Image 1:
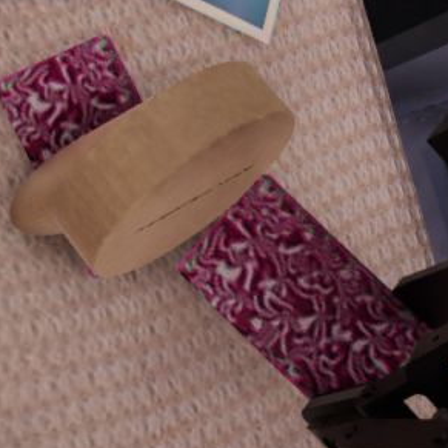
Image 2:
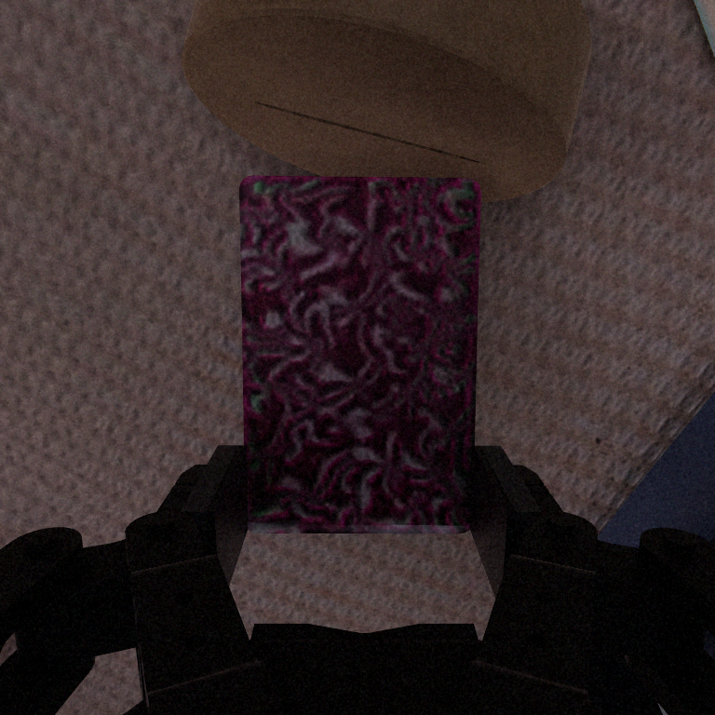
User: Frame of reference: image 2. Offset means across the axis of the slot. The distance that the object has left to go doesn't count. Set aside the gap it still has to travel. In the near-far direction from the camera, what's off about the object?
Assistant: It's too near the camera.
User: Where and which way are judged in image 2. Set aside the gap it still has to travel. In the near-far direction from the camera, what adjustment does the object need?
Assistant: Move it farther from the camera.
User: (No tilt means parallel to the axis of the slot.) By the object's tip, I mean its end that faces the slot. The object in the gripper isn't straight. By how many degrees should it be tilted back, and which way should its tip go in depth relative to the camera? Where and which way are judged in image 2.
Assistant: 7°, tip away from the camera
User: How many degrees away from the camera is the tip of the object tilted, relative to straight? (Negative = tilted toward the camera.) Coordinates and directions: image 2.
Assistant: -7°
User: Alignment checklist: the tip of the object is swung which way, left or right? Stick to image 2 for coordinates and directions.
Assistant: left
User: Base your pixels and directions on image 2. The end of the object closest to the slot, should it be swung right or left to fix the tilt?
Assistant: It should be swung right.
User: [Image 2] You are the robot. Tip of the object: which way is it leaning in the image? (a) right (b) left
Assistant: b
